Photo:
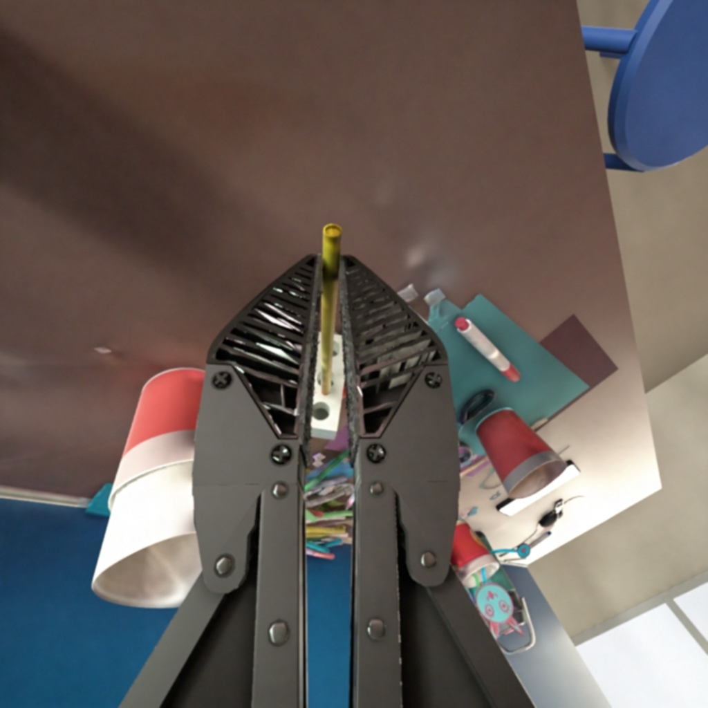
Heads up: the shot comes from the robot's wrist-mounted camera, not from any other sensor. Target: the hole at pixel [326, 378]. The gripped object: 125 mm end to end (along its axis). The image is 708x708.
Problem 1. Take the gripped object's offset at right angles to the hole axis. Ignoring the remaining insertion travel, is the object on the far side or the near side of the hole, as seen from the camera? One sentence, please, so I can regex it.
It is on the near side.

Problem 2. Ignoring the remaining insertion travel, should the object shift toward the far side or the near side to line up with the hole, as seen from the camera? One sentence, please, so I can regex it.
It should shift toward the far side.

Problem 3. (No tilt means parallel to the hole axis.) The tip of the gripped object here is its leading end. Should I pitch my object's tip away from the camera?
Yes.
